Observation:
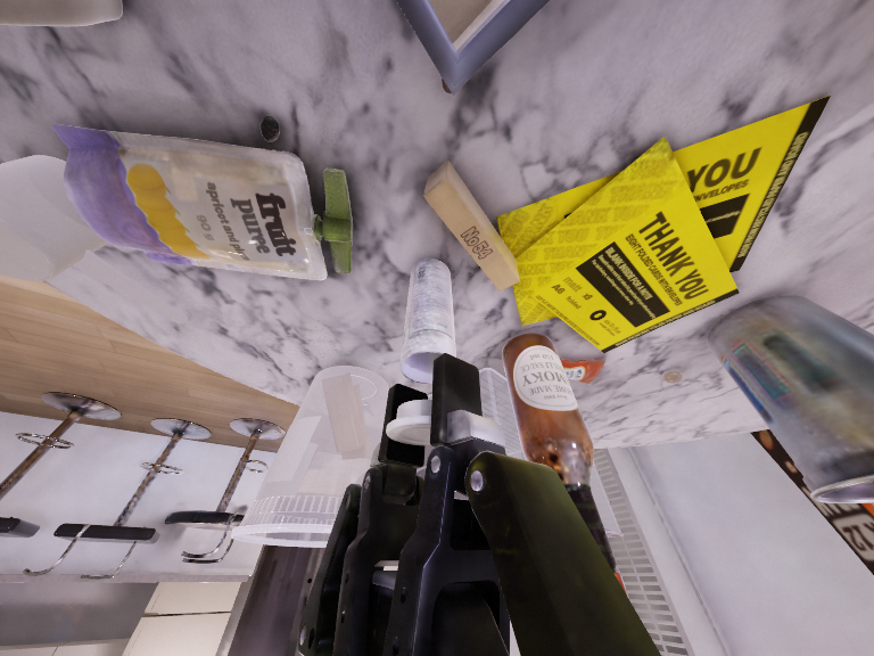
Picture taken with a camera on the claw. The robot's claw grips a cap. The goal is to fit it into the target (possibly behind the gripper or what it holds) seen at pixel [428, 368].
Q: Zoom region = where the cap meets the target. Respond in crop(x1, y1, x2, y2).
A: crop(370, 330, 500, 460)
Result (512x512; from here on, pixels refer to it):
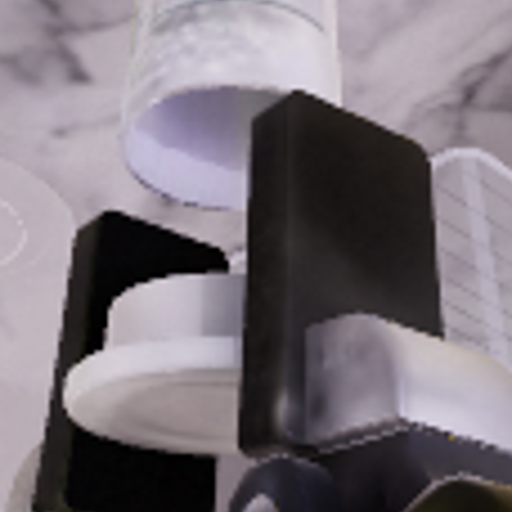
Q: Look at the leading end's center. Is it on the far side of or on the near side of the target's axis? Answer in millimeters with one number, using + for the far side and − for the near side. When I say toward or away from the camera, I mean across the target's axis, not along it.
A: -1
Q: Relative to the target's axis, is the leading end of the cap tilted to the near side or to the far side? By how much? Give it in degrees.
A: 6 degrees to the near side
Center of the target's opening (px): x=231, y=150
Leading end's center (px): x=227, y=319
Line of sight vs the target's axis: 55 degrees
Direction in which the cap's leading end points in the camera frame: [0.01, -0.80, 0.61]
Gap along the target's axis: 24 mm
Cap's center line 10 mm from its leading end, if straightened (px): x=225, y=405
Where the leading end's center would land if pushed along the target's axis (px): x=231, y=148
